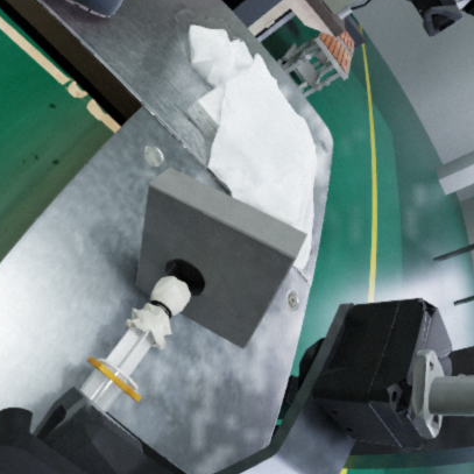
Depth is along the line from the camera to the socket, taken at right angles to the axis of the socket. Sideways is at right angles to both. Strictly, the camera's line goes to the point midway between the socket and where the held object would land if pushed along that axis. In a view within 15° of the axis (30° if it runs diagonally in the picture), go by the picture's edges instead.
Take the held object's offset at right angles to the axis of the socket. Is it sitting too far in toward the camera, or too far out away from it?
Too far out away from it
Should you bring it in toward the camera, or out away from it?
In toward the camera
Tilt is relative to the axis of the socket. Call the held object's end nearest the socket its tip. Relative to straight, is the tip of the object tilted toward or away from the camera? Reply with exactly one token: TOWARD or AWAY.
TOWARD
